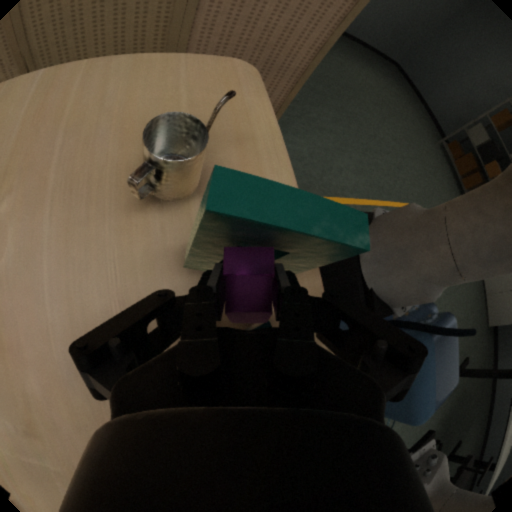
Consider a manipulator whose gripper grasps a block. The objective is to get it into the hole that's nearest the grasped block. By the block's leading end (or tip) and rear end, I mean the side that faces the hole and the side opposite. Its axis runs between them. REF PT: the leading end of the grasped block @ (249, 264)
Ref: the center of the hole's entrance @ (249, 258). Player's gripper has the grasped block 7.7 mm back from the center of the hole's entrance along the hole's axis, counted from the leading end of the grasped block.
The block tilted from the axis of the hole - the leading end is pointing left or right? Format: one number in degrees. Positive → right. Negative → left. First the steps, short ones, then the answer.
Leading end at (249, 264)
30 mm back along its center line: (248, 305)
If it were straight, that would be at (244, 306)
The difference has a component of 3.9 px right
At about 1.44 px/mm, that's 3.9 / 1.44 = 2.7 mm
Its rear end leans asin(2.7 / 30) = 5° that way, so its leading end points left
Final answer: -5

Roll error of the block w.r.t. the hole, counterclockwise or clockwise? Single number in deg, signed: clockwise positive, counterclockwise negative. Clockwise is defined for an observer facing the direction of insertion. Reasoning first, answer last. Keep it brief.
Across its leading end, its midline runs from (228, 264) to (270, 264)
Matched to the hole, that would run from (228, 262) to (268, 267)
So it's rolled about 20° counterclockwise
Final answer: -20

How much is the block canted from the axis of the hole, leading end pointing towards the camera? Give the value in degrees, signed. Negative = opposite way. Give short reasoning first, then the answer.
If it were straight, the block would be seen about 77° from end-on
It's seen about 70° from end-on
Its rear end leans 77 - 70 = 7° towards the camera, so its leading end points away from the camera
Final answer: -7

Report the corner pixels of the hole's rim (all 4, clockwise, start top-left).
(218, 263), (241, 242), (290, 252), (255, 269)

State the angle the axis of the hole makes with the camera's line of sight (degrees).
75 degrees

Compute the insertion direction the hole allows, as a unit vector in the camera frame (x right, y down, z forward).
[0.09, -0.96, 0.26]

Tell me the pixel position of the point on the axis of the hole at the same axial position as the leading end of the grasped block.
(248, 268)

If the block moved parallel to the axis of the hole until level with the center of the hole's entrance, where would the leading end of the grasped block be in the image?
(250, 254)
